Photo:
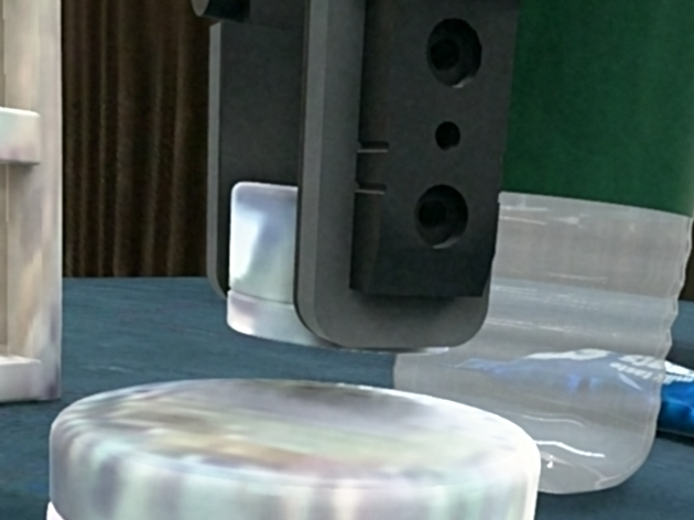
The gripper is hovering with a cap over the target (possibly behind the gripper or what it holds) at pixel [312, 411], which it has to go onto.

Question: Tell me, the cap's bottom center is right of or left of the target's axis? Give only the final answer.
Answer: Right
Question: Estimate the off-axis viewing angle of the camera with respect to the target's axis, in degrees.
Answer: 78 degrees
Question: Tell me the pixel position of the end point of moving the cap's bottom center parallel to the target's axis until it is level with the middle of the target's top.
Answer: (335, 397)
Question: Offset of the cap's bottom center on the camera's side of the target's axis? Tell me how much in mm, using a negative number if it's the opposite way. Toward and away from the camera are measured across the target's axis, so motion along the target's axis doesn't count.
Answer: -10.1
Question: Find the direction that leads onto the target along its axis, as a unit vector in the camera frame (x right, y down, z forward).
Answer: [-0.09, 0.97, 0.24]
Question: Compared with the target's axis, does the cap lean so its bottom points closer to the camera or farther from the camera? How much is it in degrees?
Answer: 0 degrees
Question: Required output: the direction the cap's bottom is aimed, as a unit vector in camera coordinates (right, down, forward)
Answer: [-0.09, 0.96, 0.25]
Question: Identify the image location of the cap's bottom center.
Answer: (339, 340)
